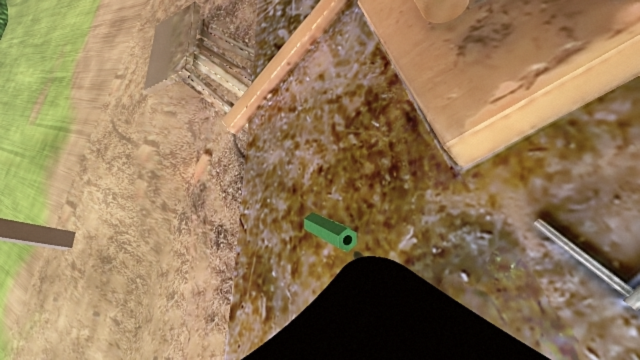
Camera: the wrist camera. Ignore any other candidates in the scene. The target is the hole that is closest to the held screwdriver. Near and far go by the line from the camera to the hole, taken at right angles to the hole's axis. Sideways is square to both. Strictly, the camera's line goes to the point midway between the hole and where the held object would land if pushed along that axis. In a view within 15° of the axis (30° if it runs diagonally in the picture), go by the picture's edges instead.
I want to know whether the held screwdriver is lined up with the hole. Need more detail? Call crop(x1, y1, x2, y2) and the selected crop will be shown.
crop(310, 210, 410, 310)
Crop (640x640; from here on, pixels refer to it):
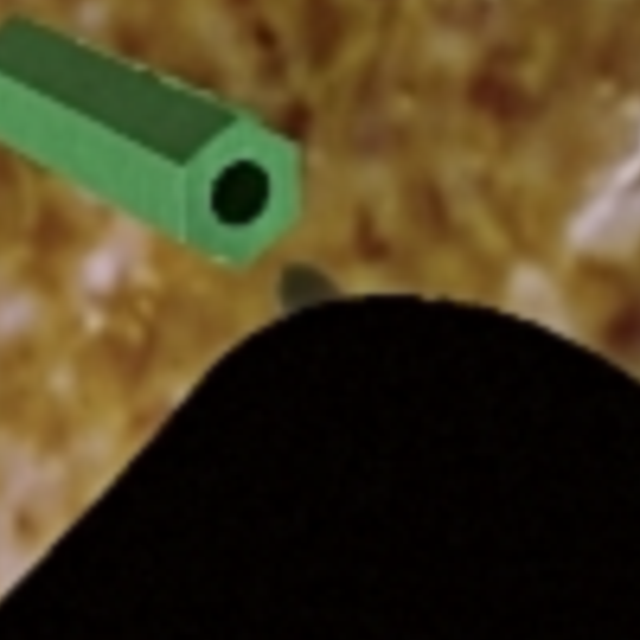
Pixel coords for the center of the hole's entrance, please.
(240, 193)
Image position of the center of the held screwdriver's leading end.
(287, 269)
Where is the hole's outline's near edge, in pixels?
(215, 179)
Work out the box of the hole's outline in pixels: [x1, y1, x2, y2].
[210, 159, 270, 227]
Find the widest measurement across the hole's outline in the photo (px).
70 px
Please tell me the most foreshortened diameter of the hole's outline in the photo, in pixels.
57 px
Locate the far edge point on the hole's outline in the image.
(266, 206)
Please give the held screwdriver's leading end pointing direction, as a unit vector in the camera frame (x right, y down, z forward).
[-0.11, -0.10, 0.99]
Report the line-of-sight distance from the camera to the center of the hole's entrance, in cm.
23.2 cm
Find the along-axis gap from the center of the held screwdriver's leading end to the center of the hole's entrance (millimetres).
7 mm
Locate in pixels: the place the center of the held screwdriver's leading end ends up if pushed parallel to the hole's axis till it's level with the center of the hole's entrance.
(245, 246)
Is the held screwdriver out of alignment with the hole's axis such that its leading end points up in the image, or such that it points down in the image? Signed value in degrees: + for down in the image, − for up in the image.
-8
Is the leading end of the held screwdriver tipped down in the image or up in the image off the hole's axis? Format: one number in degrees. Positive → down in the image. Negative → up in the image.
-8
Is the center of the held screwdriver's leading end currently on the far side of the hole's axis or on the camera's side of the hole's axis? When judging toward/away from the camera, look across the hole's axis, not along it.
Far side
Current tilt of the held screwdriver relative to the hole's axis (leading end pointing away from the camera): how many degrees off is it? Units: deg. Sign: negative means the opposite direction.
+20
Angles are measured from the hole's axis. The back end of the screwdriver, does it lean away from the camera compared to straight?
No
